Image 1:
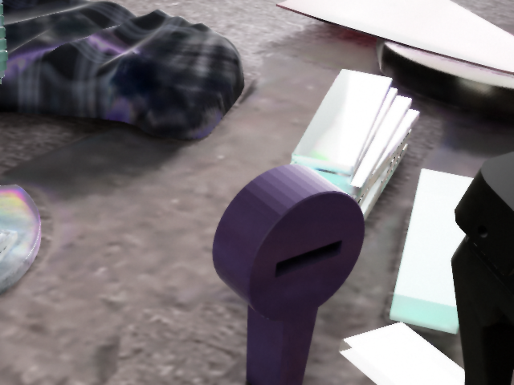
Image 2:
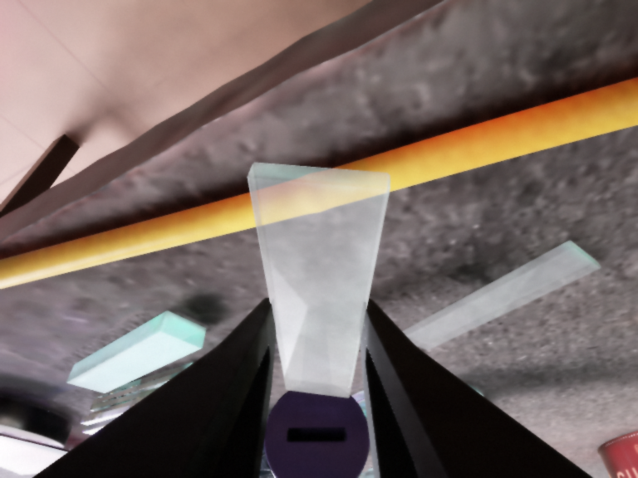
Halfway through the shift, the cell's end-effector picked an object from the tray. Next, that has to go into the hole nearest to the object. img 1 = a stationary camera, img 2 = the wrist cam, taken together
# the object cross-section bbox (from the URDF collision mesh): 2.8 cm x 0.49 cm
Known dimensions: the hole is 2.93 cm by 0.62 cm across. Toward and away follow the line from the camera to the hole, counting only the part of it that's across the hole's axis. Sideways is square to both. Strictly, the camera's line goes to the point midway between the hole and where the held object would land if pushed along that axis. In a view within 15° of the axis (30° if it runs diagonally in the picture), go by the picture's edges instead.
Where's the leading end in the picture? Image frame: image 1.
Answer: [370, 335]
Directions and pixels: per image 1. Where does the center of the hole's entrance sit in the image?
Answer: [309, 258]
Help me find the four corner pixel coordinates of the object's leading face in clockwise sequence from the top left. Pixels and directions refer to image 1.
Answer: [340, 338], [401, 320], [397, 332], [337, 351]
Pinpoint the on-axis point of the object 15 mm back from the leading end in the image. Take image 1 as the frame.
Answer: [402, 361]
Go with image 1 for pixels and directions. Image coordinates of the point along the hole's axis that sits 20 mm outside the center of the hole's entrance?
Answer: [346, 288]
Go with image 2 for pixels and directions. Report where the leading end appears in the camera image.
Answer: [318, 388]
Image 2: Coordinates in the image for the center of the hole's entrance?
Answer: [316, 434]
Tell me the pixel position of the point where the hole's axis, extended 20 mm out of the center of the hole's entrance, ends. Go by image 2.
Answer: [317, 422]
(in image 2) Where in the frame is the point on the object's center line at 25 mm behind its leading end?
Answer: [318, 365]
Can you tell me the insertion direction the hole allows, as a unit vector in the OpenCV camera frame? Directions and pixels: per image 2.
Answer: [-0.01, 0.67, 0.74]
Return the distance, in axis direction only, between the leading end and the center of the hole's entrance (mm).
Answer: 34
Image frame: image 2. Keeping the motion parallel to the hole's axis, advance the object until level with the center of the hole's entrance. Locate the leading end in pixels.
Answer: [317, 413]
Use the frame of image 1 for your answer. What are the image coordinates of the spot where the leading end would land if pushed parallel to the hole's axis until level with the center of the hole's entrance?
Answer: [305, 281]
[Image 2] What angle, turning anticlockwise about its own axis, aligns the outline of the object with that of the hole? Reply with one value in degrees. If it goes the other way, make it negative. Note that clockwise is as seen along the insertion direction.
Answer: 8
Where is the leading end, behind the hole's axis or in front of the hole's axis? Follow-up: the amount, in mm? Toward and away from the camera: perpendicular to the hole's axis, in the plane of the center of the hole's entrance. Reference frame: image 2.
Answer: 10 mm behind
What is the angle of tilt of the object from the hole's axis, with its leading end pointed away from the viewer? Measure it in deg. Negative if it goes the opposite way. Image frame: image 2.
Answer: 0
